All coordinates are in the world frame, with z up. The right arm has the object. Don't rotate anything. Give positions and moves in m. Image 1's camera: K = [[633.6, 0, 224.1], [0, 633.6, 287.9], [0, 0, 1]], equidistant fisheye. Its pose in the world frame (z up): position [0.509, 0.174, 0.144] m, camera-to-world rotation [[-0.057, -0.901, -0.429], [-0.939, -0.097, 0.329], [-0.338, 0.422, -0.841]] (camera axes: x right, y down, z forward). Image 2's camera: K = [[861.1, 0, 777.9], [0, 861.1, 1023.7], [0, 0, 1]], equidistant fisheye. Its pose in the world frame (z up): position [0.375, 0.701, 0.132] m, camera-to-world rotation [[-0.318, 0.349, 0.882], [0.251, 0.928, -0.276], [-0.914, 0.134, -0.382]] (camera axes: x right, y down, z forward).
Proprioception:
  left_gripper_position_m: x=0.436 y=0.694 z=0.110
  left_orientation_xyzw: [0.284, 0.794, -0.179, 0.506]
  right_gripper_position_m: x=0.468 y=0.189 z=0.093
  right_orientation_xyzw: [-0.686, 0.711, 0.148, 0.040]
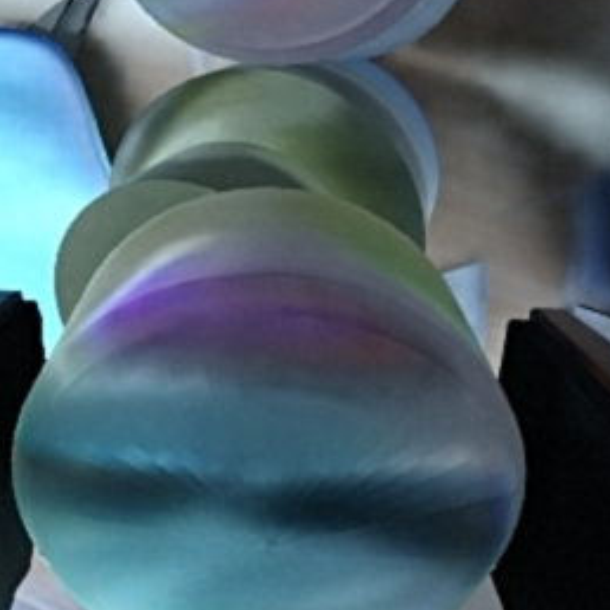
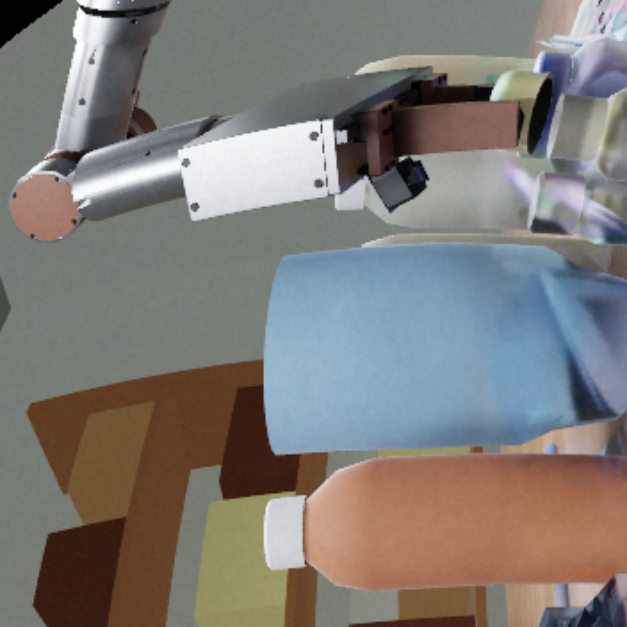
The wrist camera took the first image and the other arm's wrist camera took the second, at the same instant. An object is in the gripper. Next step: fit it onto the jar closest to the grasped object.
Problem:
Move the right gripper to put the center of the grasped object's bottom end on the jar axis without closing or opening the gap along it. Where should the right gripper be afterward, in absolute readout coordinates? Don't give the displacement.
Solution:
x=0.472 y=0.203 z=0.093
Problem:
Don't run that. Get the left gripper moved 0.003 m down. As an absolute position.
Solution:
x=0.436 y=0.694 z=0.107
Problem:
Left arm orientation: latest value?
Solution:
[0.284, 0.794, -0.179, 0.506]
